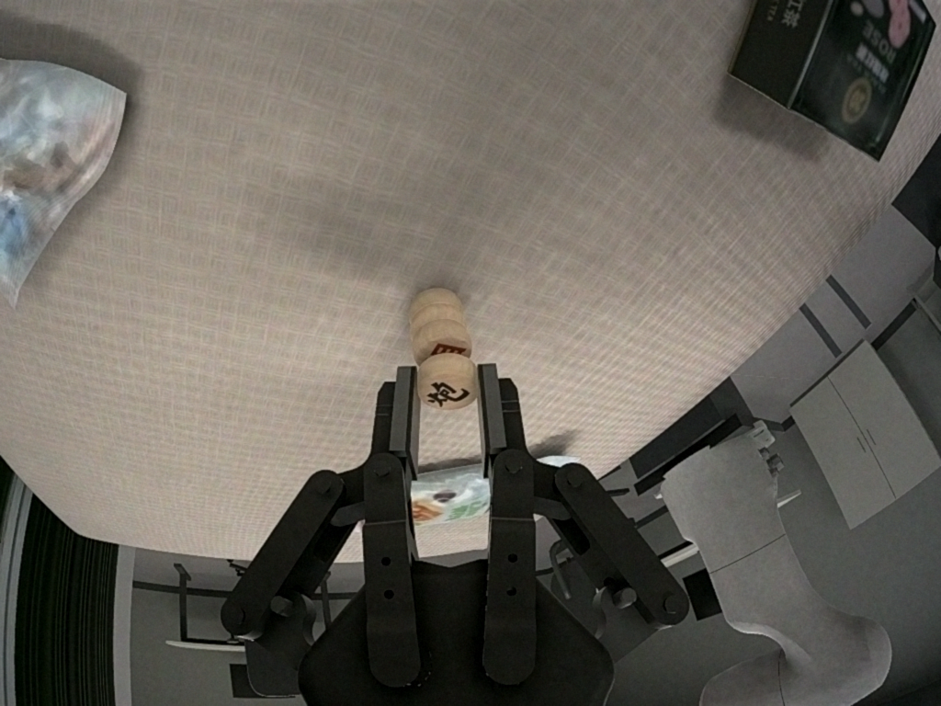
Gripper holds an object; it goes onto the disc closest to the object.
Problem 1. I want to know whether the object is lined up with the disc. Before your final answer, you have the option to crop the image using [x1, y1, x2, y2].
[390, 320, 490, 420]
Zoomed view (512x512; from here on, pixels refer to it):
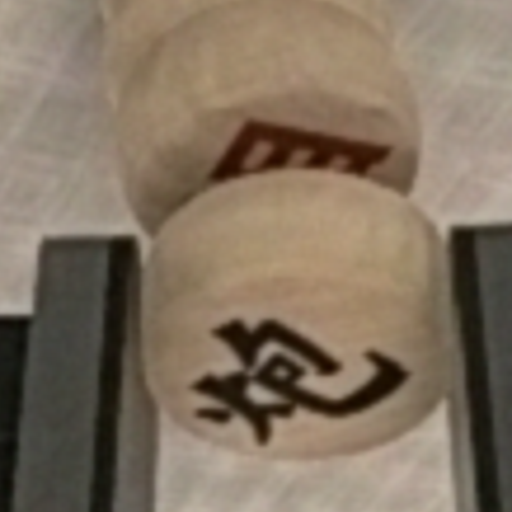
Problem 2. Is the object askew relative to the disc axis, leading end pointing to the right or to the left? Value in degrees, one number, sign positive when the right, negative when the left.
9
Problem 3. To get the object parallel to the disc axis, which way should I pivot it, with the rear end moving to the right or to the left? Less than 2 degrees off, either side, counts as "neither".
Right
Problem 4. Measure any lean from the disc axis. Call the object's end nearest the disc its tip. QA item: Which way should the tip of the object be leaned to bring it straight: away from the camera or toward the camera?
The tip should be leaned 5° toward the camera.
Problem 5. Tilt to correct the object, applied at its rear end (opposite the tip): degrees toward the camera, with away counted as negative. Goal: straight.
-5°
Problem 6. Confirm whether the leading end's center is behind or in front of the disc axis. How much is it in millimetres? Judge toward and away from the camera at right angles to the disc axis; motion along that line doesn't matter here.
0.3 mm behind
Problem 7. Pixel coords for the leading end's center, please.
(298, 265)
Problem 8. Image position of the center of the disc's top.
(279, 189)
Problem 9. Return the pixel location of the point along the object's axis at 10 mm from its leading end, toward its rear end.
(300, 368)
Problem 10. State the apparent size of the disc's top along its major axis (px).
295
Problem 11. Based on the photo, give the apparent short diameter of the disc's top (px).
182
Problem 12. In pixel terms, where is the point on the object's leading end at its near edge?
(276, 160)
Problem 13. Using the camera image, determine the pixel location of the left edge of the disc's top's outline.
(134, 223)
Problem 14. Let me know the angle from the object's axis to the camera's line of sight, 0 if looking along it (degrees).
49
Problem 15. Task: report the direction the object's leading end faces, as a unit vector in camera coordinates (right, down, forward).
[-0.05, -0.73, 0.69]
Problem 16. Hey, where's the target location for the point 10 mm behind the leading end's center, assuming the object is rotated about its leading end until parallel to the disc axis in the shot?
(323, 372)
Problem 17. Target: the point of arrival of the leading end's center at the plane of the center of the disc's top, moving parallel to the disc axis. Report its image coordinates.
(281, 191)
